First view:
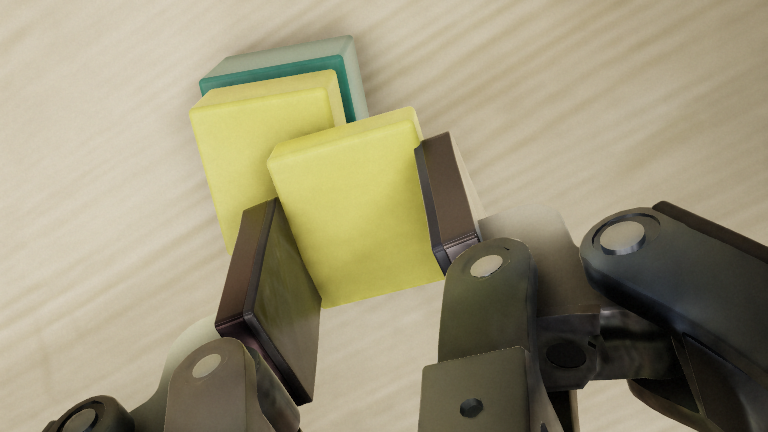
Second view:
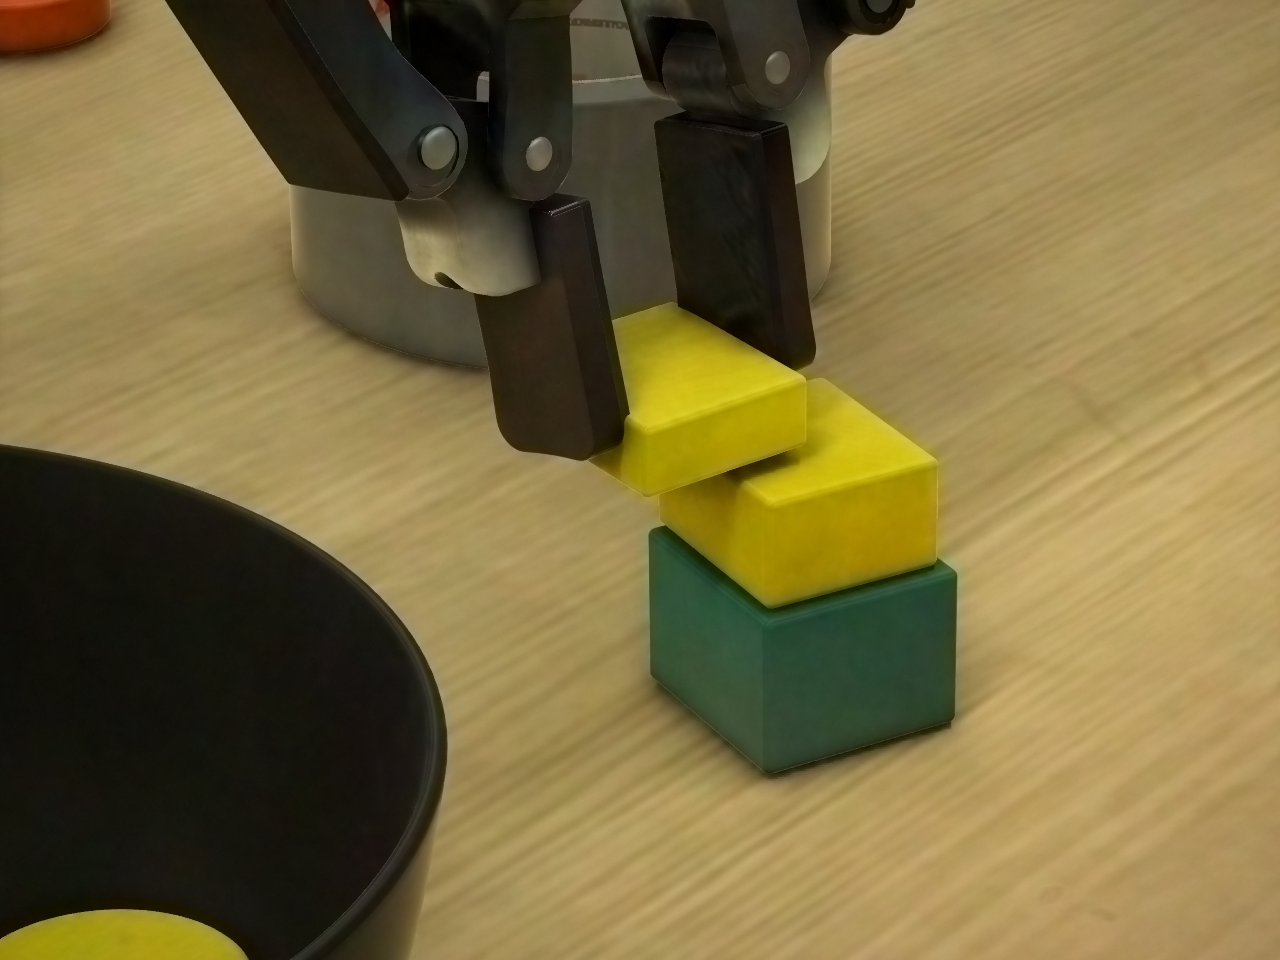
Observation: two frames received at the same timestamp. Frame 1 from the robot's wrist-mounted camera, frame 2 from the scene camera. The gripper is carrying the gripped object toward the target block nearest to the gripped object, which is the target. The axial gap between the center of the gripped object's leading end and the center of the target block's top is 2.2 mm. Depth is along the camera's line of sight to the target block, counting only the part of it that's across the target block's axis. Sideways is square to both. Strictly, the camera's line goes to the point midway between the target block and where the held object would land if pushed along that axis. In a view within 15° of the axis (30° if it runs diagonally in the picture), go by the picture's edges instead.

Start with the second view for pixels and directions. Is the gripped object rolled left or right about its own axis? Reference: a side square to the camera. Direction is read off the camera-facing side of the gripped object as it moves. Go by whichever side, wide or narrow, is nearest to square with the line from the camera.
right
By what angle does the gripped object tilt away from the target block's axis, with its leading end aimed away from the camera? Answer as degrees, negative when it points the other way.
1
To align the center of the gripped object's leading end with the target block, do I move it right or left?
right
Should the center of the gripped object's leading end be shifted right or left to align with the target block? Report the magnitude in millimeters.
right, 19.1 mm
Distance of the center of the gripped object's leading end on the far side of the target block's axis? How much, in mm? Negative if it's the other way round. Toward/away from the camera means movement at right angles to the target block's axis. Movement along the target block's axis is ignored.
-2.9
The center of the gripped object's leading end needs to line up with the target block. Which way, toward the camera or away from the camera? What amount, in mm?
away, 2.9 mm
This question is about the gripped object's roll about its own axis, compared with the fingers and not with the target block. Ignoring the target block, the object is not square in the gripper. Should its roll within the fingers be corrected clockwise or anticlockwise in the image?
Anticlockwise
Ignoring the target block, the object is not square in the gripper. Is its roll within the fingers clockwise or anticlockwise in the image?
Clockwise
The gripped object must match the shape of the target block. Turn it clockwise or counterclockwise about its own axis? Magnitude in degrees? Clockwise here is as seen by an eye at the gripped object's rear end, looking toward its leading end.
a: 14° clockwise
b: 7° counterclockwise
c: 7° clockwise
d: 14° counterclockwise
c
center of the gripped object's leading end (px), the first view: (368, 199)
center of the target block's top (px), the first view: (274, 176)
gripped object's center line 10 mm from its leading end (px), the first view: (364, 218)
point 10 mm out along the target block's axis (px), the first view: (264, 195)
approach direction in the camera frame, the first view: [0.06, -0.39, 0.92]
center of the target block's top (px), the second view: (796, 437)
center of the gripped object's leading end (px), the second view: (660, 432)
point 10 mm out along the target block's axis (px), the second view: (796, 372)
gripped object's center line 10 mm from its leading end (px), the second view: (659, 368)
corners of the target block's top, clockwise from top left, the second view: (653, 415), (824, 373), (942, 458), (767, 504)
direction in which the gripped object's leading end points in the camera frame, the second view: [0.02, 0.89, 0.45]
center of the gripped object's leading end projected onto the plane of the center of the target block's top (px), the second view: (660, 446)
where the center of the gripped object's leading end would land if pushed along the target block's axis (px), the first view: (369, 195)
